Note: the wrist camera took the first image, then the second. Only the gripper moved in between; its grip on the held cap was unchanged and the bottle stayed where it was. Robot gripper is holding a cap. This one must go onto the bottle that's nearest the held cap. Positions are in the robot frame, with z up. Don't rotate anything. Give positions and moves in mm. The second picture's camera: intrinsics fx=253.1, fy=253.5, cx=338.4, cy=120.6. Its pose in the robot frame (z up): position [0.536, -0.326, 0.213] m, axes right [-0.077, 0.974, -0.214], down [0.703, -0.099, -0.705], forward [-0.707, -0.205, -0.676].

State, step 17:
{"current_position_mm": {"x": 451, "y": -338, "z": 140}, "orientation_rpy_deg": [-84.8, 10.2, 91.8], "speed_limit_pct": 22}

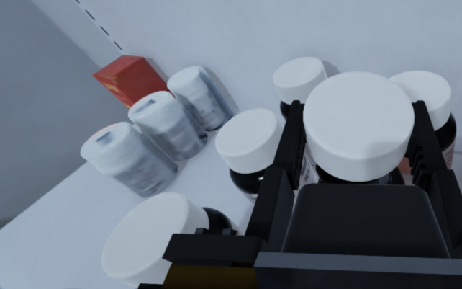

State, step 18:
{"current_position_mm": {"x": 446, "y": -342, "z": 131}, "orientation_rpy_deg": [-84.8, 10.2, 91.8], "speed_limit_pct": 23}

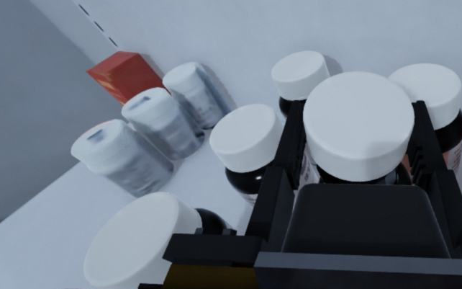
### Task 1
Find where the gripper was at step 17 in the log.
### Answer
{"x": 451, "y": -338, "z": 140}
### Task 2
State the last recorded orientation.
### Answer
[-84.8, 10.2, 91.8]
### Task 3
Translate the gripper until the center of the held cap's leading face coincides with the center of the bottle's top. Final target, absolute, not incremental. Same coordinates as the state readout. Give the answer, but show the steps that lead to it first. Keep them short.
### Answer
Now at {"x": 446, "y": -342, "z": 131}
Move by {"x": 0, "y": -4, "z": -18}
x: 446 + 0 = 446
y: -342 - 4 = -346
z: 131 - 18 = 113
Answer: {"x": 446, "y": -346, "z": 113}
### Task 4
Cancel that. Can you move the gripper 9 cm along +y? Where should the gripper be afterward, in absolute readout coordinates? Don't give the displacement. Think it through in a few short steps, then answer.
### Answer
Now at {"x": 446, "y": -342, "z": 131}
Move by {"x": 0, "y": 90, "z": 0}
x: 446 + 0 = 446
y: -342 + 90 = -252
z: 131 + 0 = 131
Answer: {"x": 446, "y": -252, "z": 131}
